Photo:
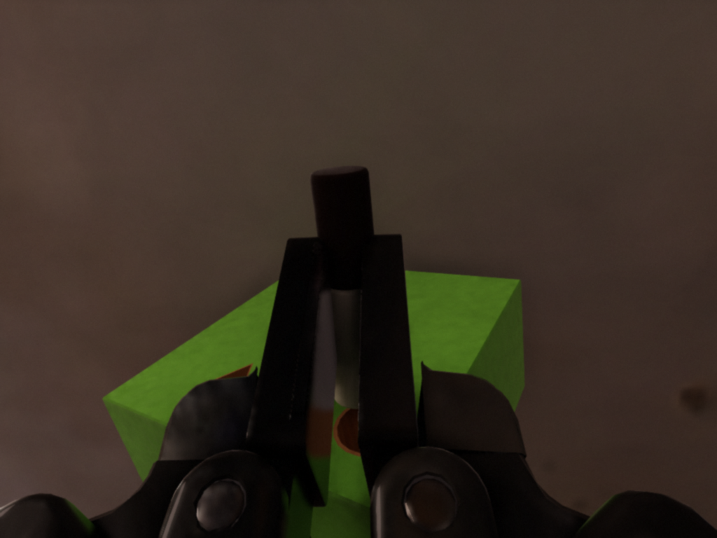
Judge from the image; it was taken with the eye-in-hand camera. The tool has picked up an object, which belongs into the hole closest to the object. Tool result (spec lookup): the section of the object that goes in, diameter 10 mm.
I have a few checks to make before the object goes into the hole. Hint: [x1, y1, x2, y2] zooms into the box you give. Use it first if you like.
[220, 200, 540, 520]
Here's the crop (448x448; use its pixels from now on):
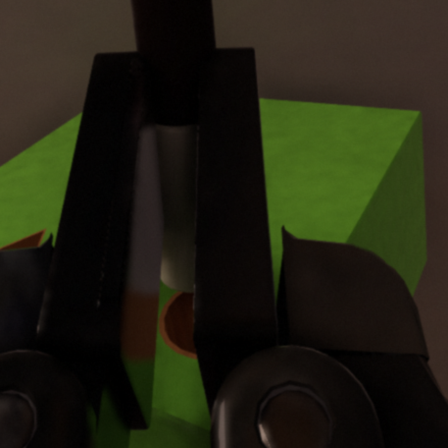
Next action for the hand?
Swing the object's back end 7.2° to the left, pivoting on its leading end. Shift the object 2.0 mm to the right. Then slide it straight in.
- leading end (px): (192, 272)
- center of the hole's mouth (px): (215, 314)
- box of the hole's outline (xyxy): [164, 279, 267, 355]
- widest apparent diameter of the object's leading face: 70 px
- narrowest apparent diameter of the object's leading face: 43 px
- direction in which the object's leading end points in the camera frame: [0.05, 0.93, 0.36]
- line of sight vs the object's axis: 53.5°
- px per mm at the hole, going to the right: 6.9
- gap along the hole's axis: 6.8 mm
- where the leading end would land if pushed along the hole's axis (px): (200, 309)
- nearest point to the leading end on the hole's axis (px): (208, 277)
